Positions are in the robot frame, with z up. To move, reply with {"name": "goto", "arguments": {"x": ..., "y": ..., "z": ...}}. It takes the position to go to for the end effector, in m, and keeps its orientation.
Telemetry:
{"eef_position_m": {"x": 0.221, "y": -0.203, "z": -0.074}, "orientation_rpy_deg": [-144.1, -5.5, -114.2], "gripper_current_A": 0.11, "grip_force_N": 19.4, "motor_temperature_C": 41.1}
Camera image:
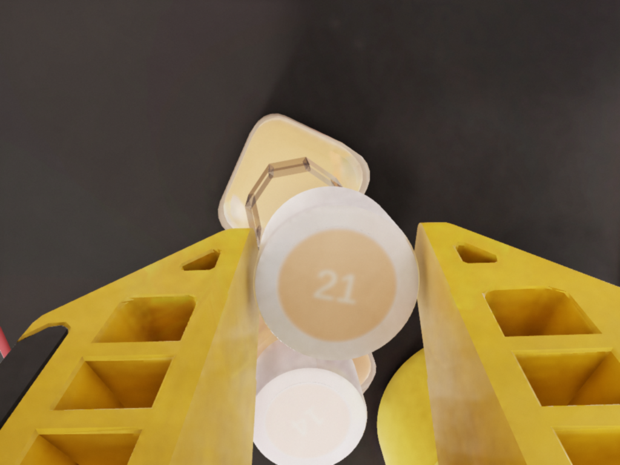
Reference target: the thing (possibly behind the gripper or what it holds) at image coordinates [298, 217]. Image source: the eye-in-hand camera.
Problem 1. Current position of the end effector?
{"x": 0.221, "y": -0.203, "z": -0.074}
